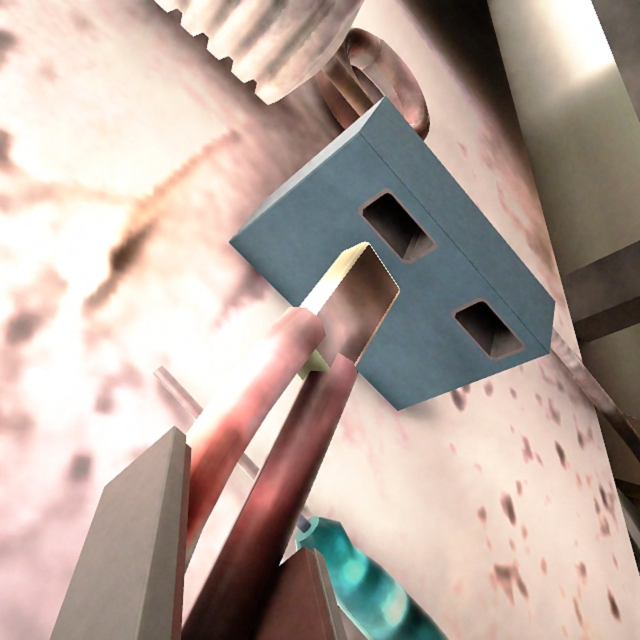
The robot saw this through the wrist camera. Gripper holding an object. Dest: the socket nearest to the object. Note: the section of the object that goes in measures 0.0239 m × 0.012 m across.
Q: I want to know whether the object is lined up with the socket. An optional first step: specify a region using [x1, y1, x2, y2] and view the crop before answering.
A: [230, 100, 530, 400]
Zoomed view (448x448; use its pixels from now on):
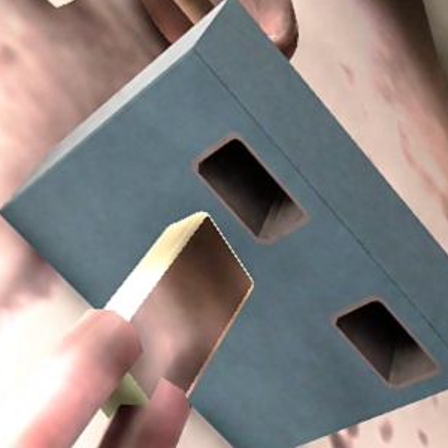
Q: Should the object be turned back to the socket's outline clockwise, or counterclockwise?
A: counterclockwise
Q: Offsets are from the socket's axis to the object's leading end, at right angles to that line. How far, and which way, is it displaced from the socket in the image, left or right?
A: 2 mm left
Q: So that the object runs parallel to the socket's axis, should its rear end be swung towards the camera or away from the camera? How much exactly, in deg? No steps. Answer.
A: Towards, 2°
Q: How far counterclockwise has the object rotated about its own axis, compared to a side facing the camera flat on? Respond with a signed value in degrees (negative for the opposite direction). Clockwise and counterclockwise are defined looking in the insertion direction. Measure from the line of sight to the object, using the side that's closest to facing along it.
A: -31
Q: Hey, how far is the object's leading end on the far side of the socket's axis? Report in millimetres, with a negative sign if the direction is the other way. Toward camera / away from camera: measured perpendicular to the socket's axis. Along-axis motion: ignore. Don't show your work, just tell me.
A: 0
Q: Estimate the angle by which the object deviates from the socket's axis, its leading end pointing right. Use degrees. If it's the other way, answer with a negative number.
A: +1
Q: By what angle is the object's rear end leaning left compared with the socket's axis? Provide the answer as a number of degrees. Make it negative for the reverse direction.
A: +1
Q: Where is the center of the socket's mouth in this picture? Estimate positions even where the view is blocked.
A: x=249, y=191
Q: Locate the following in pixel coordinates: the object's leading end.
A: x=211, y=250
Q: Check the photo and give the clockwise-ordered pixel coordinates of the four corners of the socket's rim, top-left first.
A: x=193, y=166, x=236, y=135, x=306, y=215, x=261, y=242
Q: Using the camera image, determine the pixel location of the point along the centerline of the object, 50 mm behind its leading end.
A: x=128, y=400
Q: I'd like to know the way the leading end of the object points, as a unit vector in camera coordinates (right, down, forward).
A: [0.37, -0.64, 0.68]
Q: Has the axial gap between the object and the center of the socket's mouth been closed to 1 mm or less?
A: No
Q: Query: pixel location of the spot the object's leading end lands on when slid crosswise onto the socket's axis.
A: x=218, y=254
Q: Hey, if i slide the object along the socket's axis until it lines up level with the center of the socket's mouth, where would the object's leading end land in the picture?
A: x=242, y=187
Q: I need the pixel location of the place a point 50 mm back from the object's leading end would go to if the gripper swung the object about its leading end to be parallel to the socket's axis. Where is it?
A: x=136, y=398
